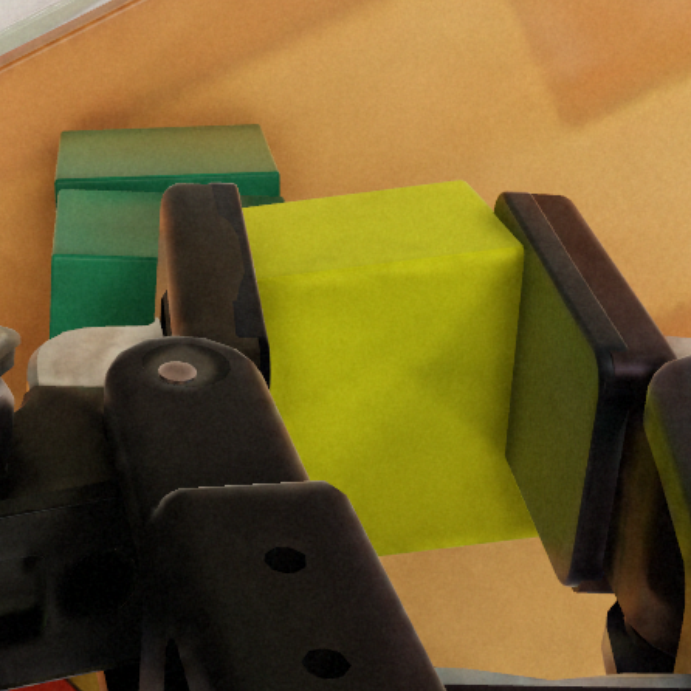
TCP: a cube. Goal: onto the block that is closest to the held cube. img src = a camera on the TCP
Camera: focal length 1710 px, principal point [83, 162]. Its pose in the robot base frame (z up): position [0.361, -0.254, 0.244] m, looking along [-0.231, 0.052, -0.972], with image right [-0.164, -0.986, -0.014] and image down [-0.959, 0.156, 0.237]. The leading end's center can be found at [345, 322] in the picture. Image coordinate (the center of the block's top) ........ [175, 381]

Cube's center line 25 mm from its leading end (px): [385, 407]
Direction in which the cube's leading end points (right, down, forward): [0.00, -0.23, 0.97]
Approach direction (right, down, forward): [0.01, -0.24, 0.97]
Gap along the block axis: 8 mm
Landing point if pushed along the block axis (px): [336, 299]

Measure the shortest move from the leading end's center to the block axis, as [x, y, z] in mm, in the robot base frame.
[-6.8, 19.4, 0.0]

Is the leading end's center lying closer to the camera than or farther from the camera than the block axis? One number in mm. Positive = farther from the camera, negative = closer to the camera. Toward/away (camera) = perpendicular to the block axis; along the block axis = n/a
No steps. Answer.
-5

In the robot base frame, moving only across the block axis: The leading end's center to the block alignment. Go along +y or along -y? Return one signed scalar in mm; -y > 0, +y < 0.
-19

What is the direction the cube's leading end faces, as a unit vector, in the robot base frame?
[0.00, 0.02, -1.00]

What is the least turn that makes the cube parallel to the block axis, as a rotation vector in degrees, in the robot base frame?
[-1, 0, 0]

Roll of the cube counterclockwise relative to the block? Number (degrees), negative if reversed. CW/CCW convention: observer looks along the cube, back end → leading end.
9

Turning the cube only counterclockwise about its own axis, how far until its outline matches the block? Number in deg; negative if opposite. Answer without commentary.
-9
